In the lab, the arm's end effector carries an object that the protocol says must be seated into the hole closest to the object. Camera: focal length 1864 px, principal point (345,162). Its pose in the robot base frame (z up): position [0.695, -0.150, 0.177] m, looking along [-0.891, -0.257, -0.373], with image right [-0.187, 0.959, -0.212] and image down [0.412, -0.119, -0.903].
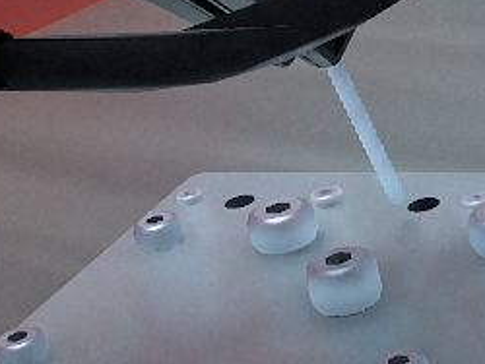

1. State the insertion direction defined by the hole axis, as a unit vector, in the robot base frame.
[0.00, 0.00, -1.00]
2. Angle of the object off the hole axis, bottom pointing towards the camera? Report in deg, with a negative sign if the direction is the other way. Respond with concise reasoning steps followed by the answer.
If it were straight, the object would be seen about 67° from end-on
It's seen about 53° from end-on
Its rear end leans 67 - 53 = 14° towards the camera, so its bottom points away from the camera
Answer: -14
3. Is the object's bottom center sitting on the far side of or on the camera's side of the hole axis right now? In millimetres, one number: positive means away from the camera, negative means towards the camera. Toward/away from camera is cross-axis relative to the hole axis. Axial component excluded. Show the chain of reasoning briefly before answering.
Bottom at (398,198), hole at (423,204)
Gap along the axis ≈ 5.0 mm
Pushed straight in, it lands at (404,223)
Its miss has a component of 14.1 px towards the camera
Scale that way ≈ 2.22 px/mm
Offset = 14.1 / 2.22 = 6.4 mm
Answer: -6.4
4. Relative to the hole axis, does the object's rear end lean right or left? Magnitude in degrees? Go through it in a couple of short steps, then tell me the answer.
Bottom at (398,198)
30 mm back along its center line: (338,73)
If it were straight, that would be at (363,44)
The difference has a component of 30.7 px left
At about 5.8 px/mm, that's 30.7 / 5.8 = 5.3 mm
Its rear end leans asin(5.3 / 30) = 10° that way, so its bottom points right
Answer: left, 10°
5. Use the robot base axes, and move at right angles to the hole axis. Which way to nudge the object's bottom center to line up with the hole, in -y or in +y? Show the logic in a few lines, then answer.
Move right ≈ 4.2 mm, along [-0.25, 0.97, 0.00]
Move away from the camera ≈ 6.4 mm, along [-0.97, -0.25, 0.00]
y: 4.2 × 0.97 + 6.4 × -0.25 = 2.5 mm
Answer: +y
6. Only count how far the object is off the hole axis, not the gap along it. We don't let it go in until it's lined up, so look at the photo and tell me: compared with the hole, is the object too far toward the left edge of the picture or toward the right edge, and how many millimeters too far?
Toward the left edge, 4.2 mm
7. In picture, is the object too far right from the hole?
No
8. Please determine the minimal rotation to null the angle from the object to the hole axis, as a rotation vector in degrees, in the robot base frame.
[-6, -17, 0]
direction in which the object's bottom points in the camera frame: [0.36, 0.73, 0.58]
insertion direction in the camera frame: [0.21, 0.90, 0.37]
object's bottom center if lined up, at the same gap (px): (418,180)
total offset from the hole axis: 7.7 mm
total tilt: 18°
